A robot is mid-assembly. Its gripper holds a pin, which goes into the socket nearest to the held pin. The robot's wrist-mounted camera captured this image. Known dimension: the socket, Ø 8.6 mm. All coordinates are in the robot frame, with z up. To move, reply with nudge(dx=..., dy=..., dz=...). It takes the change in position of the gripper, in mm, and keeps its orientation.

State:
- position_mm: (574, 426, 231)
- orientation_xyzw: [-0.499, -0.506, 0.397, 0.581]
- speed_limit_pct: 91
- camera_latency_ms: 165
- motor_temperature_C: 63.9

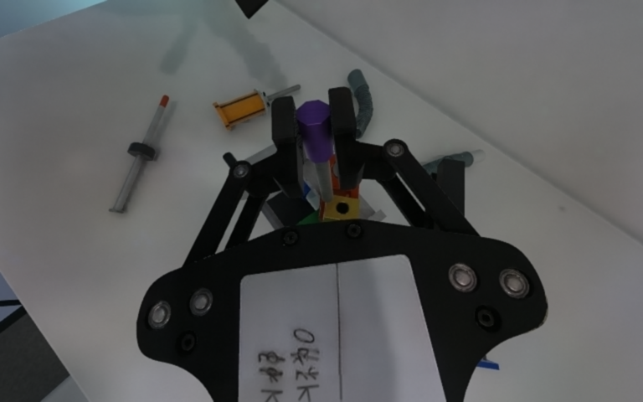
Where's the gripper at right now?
(574, 426, 231)
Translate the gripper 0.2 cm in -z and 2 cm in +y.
nudge(dx=0, dy=20, dz=-2)
